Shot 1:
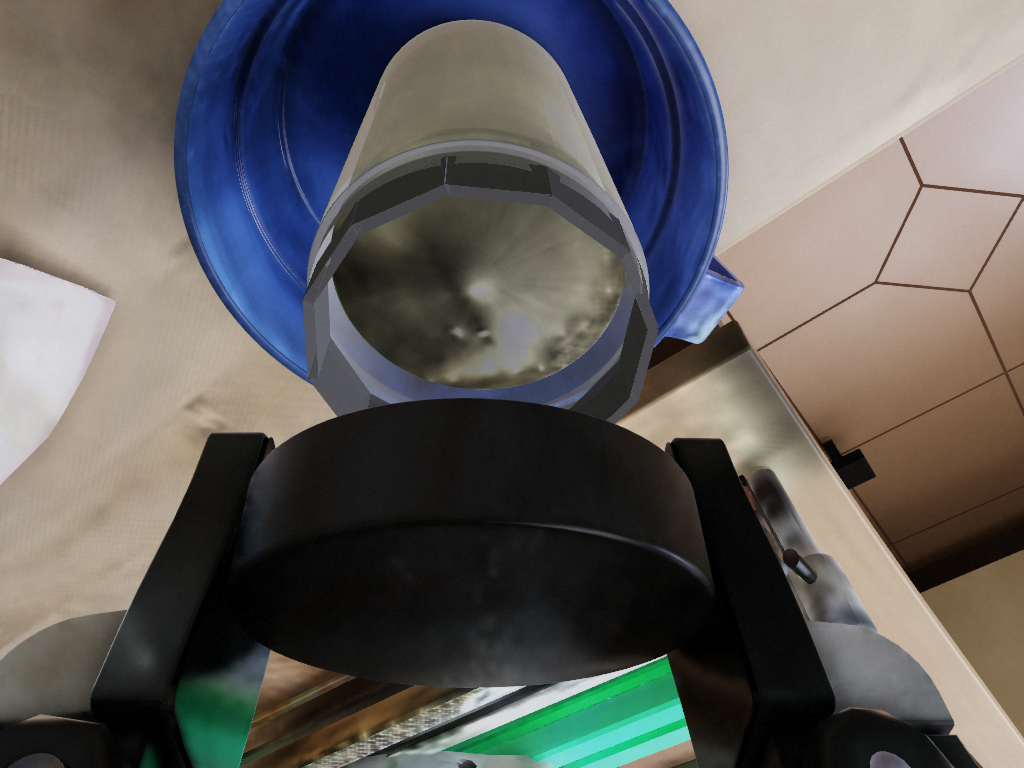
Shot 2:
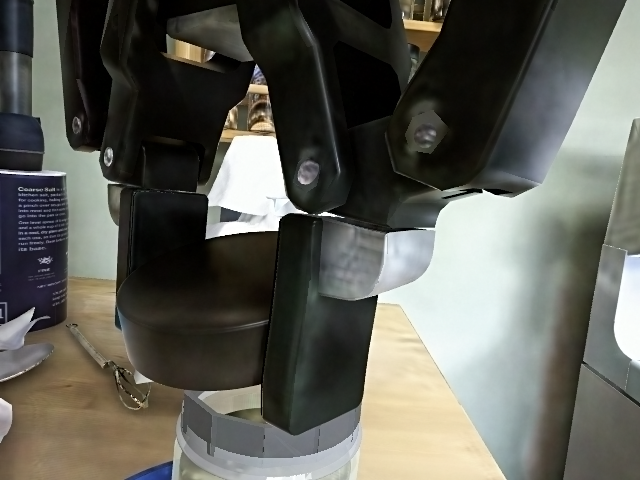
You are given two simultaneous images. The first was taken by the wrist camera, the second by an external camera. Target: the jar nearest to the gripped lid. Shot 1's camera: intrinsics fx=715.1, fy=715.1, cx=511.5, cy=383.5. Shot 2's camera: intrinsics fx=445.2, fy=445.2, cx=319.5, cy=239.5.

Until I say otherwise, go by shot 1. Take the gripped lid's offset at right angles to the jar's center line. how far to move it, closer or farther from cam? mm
closer, 11.9 mm
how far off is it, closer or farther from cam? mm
farther, 11.9 mm
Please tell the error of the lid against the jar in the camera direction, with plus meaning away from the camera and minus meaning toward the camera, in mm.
+11.9 mm
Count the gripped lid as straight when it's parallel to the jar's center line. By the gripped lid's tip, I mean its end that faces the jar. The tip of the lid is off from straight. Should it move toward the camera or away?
away
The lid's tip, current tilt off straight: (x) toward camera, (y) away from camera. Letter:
x
